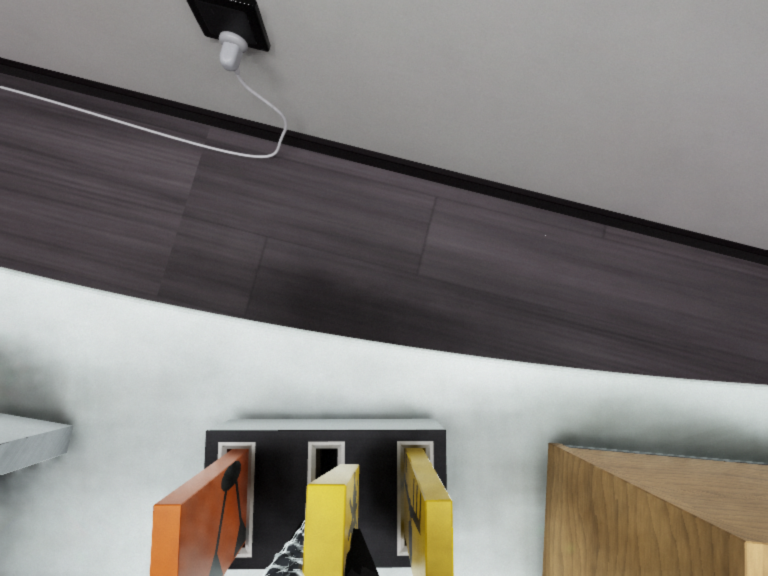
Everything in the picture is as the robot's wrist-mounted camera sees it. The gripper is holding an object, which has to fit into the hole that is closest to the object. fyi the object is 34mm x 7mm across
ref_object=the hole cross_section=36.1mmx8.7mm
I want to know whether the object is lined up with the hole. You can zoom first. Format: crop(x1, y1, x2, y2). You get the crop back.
crop(270, 376, 470, 576)
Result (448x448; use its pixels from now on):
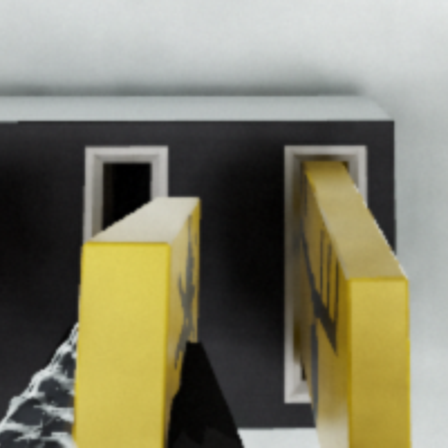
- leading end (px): x=174, y=314
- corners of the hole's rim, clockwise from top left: x=95, y=158, x=156, y=157, x=155, y=392, x=92, y=393

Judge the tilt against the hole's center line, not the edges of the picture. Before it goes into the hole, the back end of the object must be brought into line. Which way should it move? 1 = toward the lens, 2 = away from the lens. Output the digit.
2
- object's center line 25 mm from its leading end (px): x=165, y=341
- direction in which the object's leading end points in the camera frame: [-0.02, 0.30, 0.95]
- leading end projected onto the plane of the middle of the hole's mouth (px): x=178, y=281

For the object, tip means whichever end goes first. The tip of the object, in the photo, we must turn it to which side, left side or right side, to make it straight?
left

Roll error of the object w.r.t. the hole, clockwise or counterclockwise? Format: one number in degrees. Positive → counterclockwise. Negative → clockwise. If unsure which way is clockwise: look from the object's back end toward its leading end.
-1.1
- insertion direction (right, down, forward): [-0.03, 0.13, 0.99]
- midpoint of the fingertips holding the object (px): x=138, y=397
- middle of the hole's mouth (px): x=124, y=273
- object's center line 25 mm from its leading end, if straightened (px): x=166, y=377
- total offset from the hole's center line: 9 mm
